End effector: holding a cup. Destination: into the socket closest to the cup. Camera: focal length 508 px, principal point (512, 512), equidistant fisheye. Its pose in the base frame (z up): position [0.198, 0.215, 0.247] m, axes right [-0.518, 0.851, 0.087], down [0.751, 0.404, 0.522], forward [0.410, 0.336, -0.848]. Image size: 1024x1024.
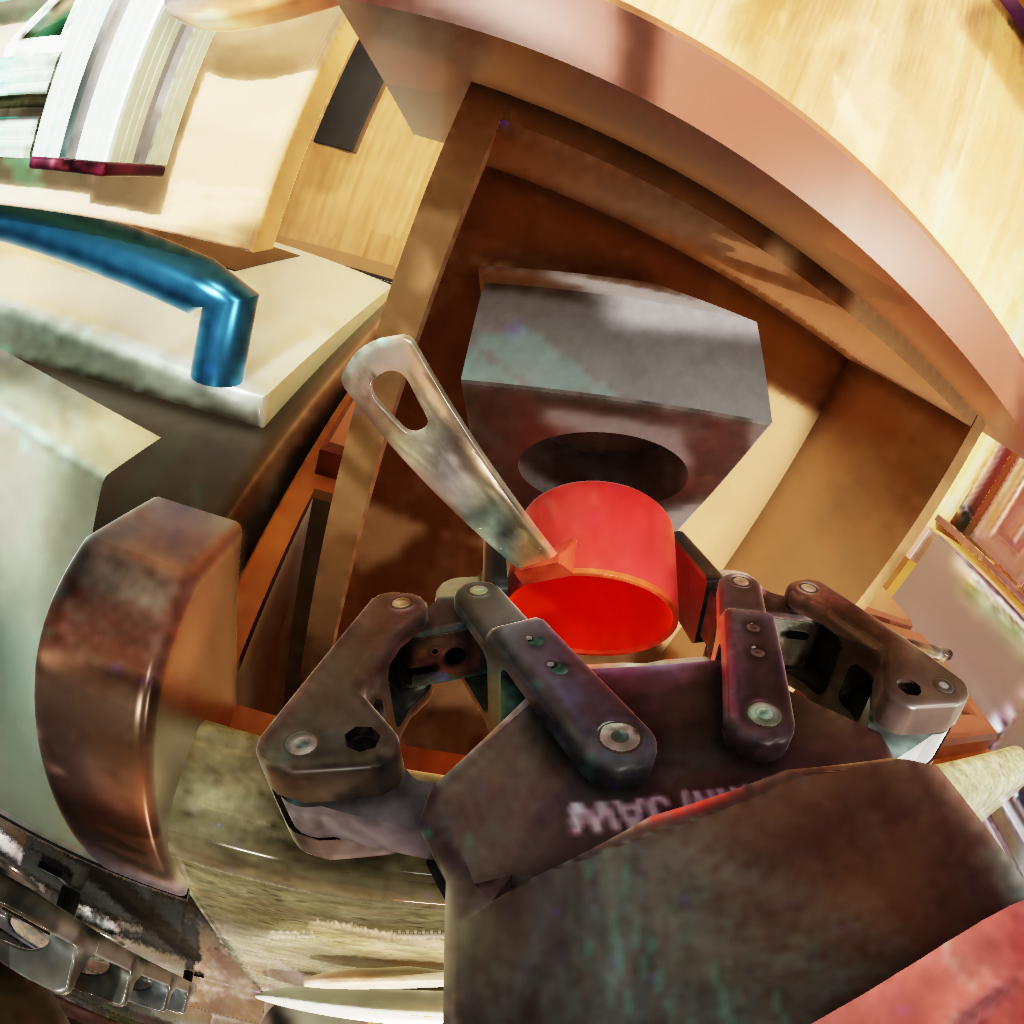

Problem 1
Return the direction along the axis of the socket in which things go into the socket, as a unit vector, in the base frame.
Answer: [-0.63, -0.15, -0.76]
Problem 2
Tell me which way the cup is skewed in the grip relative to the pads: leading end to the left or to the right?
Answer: right
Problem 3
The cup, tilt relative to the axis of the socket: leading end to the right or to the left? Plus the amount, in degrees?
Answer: 0°
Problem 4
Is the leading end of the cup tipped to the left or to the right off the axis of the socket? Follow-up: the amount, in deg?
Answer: 0°
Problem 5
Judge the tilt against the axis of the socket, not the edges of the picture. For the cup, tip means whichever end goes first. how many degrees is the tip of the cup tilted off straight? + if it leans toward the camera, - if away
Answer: -18°
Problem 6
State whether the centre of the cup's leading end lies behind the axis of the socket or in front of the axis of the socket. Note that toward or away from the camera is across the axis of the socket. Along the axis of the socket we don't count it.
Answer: behind
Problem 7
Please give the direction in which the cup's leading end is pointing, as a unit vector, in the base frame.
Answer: [-0.41, 0.04, -0.91]
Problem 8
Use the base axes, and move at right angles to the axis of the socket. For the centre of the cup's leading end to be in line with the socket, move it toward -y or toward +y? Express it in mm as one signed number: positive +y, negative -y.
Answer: -9
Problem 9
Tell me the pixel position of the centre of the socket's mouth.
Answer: (602, 475)
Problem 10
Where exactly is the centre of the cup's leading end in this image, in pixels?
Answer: (597, 526)
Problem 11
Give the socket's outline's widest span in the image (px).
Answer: 171 px
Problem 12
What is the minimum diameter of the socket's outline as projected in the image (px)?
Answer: 74 px
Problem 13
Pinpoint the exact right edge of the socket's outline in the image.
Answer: (687, 481)
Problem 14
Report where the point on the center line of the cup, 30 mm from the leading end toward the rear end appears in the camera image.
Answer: (590, 605)
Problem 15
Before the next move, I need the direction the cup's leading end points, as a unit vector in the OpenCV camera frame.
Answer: [0.17, -0.77, 0.61]
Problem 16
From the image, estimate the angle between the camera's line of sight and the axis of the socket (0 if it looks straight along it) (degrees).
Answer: 65°
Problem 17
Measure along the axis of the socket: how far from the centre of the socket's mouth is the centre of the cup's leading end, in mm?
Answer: 11 mm
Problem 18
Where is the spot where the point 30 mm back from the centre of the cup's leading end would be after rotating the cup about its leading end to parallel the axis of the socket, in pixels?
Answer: (589, 615)
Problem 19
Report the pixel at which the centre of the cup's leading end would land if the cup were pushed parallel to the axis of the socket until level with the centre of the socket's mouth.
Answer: (600, 495)
